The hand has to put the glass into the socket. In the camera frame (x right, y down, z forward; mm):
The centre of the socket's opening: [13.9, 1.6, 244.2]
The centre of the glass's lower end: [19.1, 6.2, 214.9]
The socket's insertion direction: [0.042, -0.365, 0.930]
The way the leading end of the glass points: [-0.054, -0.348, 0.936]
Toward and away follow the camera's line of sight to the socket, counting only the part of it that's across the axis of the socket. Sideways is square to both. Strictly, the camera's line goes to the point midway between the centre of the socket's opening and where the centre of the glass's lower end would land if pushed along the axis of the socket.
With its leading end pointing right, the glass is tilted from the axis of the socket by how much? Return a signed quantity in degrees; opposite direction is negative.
-5.6
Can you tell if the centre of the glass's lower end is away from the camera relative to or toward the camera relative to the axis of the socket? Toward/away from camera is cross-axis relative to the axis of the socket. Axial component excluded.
Toward
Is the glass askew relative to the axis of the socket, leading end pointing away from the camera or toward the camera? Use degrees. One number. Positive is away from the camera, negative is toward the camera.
0.6
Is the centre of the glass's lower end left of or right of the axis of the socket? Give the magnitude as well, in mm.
Right, 6.9 mm
